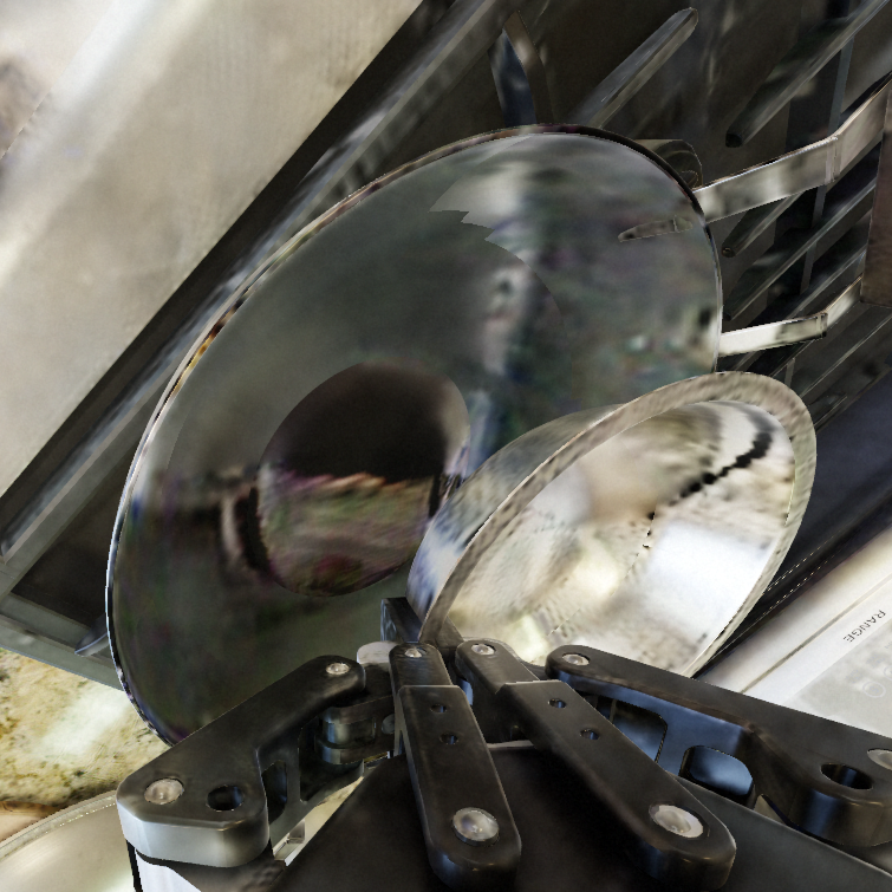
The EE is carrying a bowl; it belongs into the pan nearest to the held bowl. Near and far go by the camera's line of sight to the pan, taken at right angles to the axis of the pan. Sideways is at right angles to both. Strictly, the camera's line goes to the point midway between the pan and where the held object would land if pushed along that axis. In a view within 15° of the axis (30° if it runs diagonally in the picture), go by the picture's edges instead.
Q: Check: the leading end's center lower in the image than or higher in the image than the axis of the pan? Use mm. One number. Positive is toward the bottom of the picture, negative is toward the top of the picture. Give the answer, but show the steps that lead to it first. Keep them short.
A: Leading end at (505,544), pan at (442,563)
Gap along the axis ≈ 18.4 mm
Pushed straight in, it lands at (472,520)
Its miss has a component of 52.3 px toward the top of the picture
Scale that way ≈ 2.61 px/mm
Offset = 52.3 / 2.61 = 20.0 mm
Answer: -20.0
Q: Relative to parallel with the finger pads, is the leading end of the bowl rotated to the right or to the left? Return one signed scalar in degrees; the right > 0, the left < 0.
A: -19
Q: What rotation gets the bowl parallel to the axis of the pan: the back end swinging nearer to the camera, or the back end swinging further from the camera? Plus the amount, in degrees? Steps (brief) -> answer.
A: If it were straight, the bowl would be seen about 59° from end-on
It's seen about 50° from end-on
Its back end leans 59 - 50 = 9° nearer to the camera, so its leading end points further from the camera
Answer: Further, 9°
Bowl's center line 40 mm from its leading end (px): (589,603)
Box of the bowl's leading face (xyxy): [421, 450, 586, 623]
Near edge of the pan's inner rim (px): (183,381)
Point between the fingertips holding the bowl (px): (406,626)
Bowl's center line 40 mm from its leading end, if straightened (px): (595,609)
